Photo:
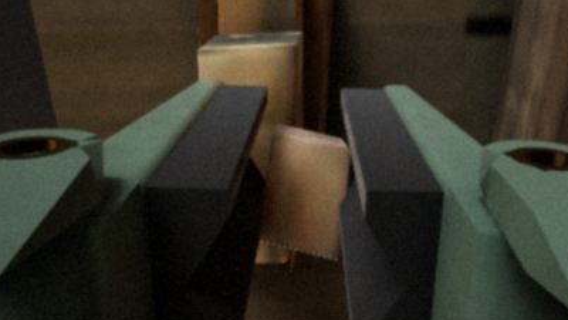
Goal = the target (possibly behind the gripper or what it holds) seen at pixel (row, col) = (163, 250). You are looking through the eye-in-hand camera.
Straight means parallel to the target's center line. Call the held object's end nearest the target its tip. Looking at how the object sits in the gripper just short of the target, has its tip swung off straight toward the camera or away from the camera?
Its tip has swung 14° away from the camera.
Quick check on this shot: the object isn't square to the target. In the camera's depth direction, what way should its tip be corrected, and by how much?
Toward the camera, 14°
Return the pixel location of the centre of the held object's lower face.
x=305, y=182
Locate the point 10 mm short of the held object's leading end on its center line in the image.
x=305, y=193
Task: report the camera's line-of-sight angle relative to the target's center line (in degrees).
24 deg
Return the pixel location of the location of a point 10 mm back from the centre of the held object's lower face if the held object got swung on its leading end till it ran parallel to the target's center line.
x=301, y=206
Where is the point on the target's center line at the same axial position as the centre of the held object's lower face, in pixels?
x=246, y=171
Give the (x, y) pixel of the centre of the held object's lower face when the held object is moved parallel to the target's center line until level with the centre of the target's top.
x=307, y=173
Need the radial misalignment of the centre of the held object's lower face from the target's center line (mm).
11.4 mm
